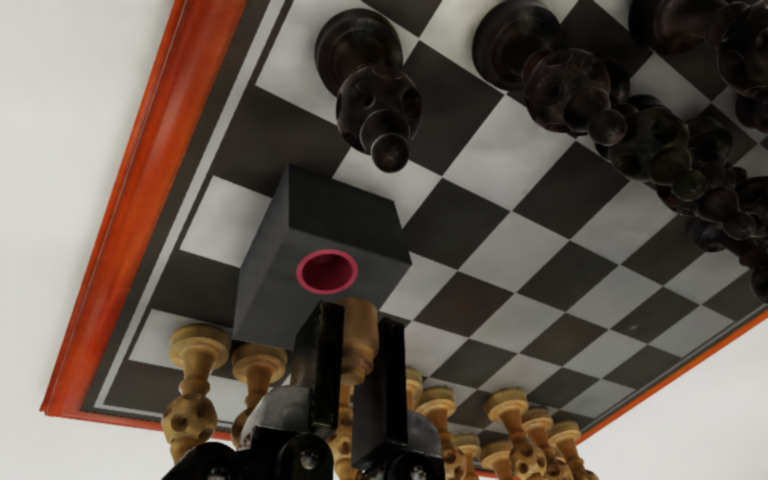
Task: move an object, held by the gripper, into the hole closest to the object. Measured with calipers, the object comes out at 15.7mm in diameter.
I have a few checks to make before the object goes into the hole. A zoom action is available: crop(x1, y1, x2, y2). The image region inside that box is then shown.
crop(220, 220, 430, 430)
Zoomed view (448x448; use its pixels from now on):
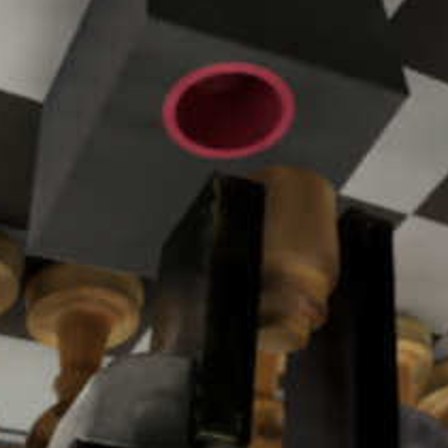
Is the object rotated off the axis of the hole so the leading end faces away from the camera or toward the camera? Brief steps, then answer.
Leading end at (285, 191)
20 mm back along its center line: (280, 317)
If it were straight, that would be at (301, 305)
The difference has a component of 10.6 px away from the camera
At about 4.48 px/mm, that's 10.6 / 4.48 = 2.4 mm
Its tail end leans asin(2.4 / 20) = 7° that way, so its leading end points toward the camera
Answer: Toward
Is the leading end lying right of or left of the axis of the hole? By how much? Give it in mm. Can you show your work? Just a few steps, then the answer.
Leading end at (285, 191), hole at (229, 112)
Gap along the axis ≈ 17.6 mm
Pushed straight in, it lands at (274, 109)
Its miss has a component of 45.0 px right
Scale that way ≈ 6.31 px/mm
Offset = 45.0 / 6.31 = 7.1 mm
Answer: 7.1 mm right
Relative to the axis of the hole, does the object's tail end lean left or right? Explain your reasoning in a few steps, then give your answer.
Leading end at (285, 191)
20 mm back along its center line: (280, 317)
If it were straight, that would be at (301, 305)
The difference has a component of 22.6 px left
At about 7.6 px/mm, that's 22.6 / 7.6 = 3.0 mm
Its tail end leans asin(3.0 / 20) = 9° that way, so its leading end points right
Answer: Left
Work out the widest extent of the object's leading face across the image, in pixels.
99
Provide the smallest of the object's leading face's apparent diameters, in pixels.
56
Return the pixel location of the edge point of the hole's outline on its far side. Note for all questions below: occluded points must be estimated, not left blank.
(234, 149)
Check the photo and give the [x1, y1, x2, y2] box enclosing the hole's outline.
[174, 72, 283, 150]
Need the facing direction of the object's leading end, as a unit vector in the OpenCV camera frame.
[-0.01, -0.73, 0.68]
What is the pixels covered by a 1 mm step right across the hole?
6.3
